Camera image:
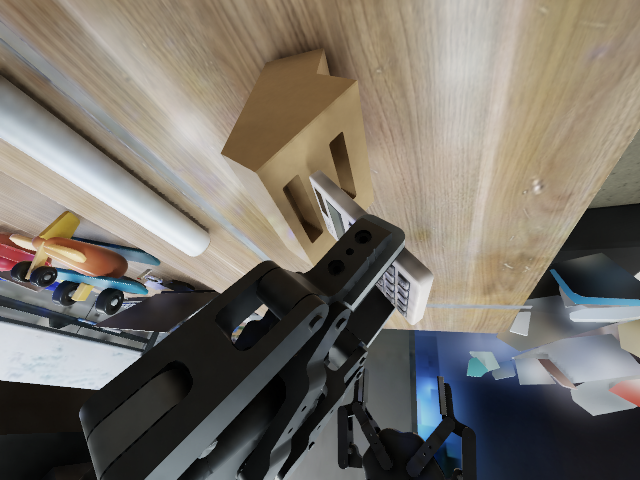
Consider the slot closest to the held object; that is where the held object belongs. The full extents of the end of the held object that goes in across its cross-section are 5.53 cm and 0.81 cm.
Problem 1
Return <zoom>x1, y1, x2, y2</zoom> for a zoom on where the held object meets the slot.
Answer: <zoom>240, 60, 520, 340</zoom>
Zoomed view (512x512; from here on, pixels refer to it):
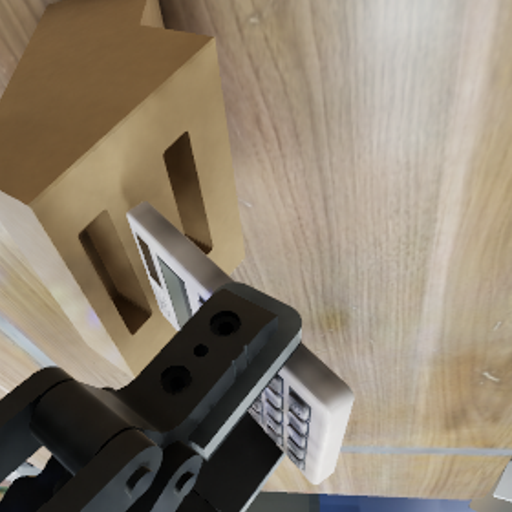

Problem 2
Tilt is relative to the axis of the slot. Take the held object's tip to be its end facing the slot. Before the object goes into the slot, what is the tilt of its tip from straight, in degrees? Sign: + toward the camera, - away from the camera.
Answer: -7°

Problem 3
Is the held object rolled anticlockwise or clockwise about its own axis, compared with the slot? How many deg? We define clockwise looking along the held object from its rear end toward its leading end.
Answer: 2 degrees clockwise

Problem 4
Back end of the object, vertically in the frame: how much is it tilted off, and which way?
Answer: 15°, down

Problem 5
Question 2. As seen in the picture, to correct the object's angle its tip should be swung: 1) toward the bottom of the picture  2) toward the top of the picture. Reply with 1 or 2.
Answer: 1

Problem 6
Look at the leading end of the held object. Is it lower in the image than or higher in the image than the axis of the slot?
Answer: Higher
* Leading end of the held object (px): (153, 261)
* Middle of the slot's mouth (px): (120, 280)
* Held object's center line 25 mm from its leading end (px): (193, 304)
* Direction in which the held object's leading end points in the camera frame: [-0.51, -0.64, 0.58]
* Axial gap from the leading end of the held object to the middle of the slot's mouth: 0.8 cm
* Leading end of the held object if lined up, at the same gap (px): (136, 290)
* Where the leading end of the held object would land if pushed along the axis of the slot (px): (136, 252)
